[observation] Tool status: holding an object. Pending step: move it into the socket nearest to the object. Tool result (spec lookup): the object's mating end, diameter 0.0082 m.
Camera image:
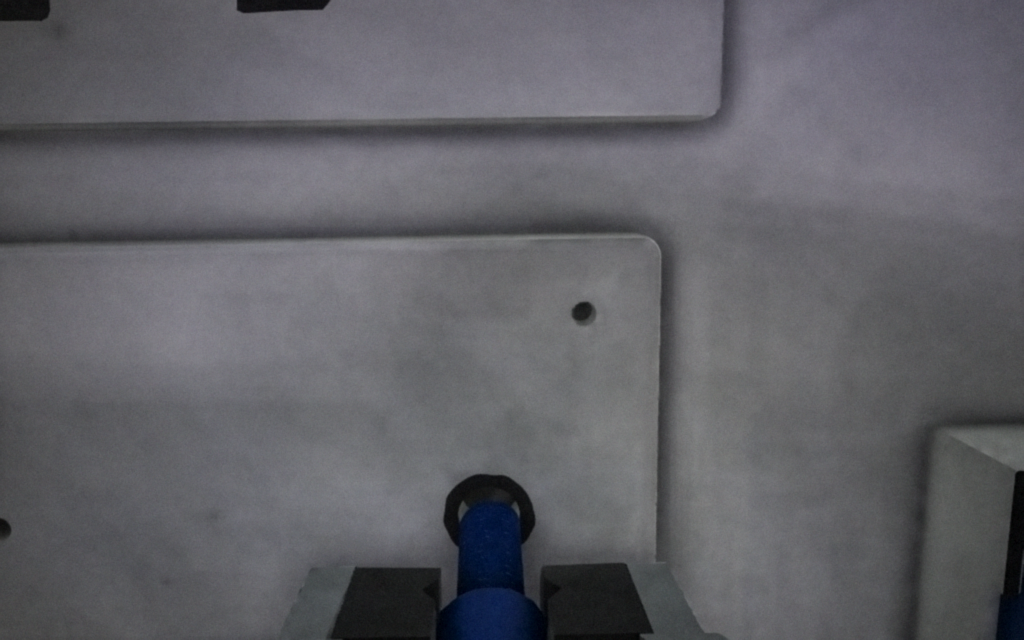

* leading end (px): (489, 523)
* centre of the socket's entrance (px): (488, 516)
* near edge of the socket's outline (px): (489, 486)
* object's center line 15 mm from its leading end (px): (490, 600)
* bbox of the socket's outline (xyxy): [458, 486, 519, 544]
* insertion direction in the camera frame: [-0.02, -0.17, 0.99]
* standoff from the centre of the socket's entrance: 3.3 mm
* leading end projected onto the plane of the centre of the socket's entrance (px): (490, 513)
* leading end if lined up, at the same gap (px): (488, 526)
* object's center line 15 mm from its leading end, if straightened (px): (489, 578)
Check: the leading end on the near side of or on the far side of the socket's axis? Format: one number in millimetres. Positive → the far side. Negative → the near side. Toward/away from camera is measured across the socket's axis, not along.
-0.5
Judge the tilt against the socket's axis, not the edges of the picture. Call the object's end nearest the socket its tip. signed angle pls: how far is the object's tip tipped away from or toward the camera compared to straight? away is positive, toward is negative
-11°
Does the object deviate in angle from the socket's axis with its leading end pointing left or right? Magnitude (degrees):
1° left
